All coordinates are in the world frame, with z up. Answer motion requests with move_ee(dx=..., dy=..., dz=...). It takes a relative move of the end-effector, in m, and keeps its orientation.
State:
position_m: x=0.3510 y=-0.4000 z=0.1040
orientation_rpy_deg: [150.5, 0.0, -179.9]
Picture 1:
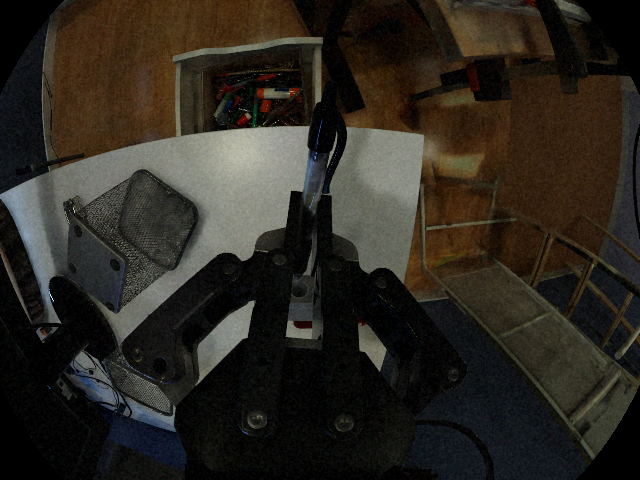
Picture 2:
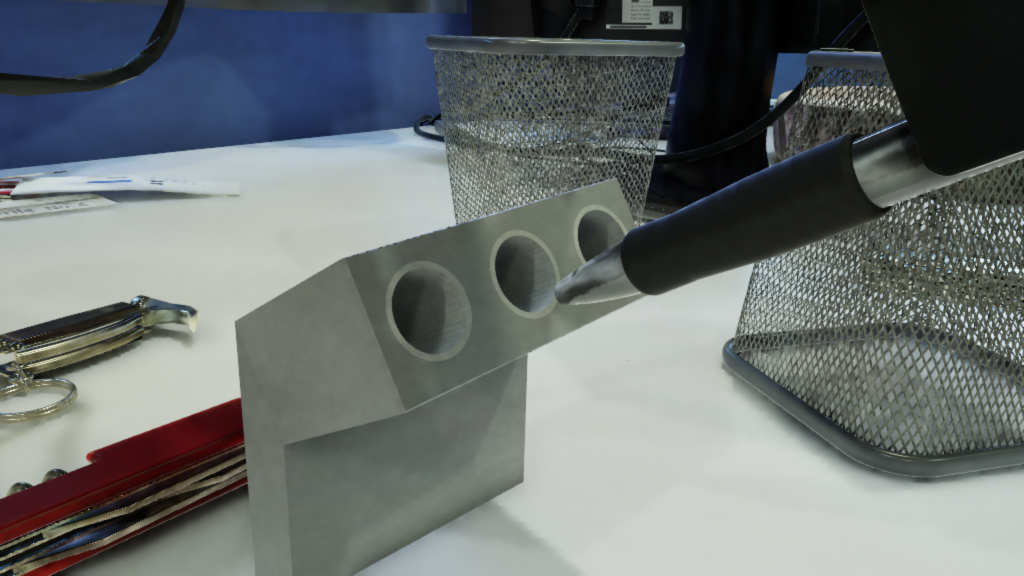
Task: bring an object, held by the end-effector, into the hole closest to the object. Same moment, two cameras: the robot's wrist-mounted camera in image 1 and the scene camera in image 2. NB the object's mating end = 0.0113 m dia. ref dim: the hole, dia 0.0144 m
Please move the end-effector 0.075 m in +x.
move_ee(dx=0.0750, dy=0.0000, dz=0.0000)
